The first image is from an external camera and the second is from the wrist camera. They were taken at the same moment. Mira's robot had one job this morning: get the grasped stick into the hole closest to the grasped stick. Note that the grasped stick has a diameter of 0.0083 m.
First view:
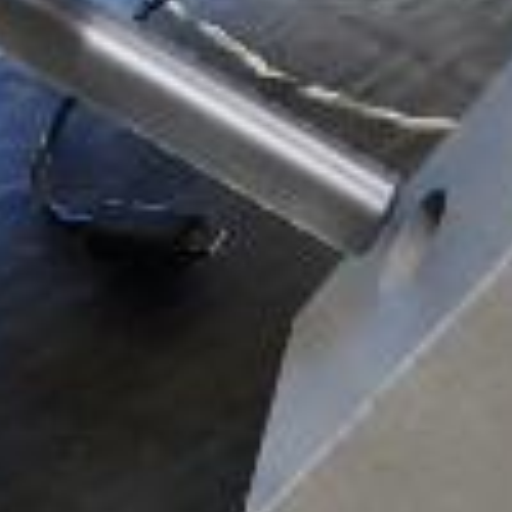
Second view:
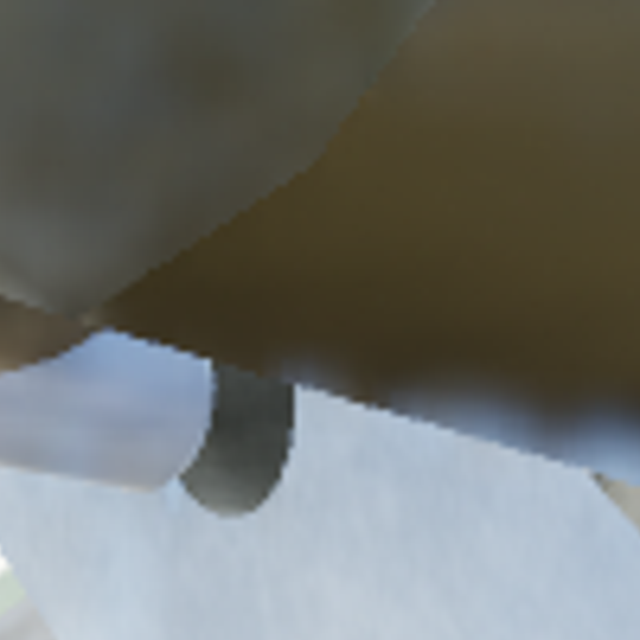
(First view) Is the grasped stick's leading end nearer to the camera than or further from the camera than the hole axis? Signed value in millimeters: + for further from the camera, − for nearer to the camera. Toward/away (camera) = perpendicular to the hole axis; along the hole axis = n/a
0
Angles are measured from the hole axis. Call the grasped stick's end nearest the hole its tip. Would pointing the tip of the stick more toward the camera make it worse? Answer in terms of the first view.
Yes
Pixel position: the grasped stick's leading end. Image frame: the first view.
(385, 222)
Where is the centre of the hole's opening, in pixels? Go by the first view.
(412, 240)
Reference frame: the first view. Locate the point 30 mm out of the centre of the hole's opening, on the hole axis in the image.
(123, 69)
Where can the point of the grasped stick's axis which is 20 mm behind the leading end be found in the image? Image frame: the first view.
(193, 110)
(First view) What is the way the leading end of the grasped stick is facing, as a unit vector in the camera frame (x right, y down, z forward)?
[0.87, 0.49, 0.09]
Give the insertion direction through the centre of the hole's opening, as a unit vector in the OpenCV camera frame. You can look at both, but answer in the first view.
[0.85, 0.44, 0.30]
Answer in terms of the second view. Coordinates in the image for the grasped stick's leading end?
(165, 402)
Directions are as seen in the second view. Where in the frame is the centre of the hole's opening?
(220, 394)
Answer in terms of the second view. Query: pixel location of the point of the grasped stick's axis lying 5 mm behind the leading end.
(74, 383)
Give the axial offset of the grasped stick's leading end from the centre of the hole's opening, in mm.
3
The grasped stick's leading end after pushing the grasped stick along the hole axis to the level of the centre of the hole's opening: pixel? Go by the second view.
(222, 398)
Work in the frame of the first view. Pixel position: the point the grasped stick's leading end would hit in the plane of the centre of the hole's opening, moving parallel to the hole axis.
(413, 239)
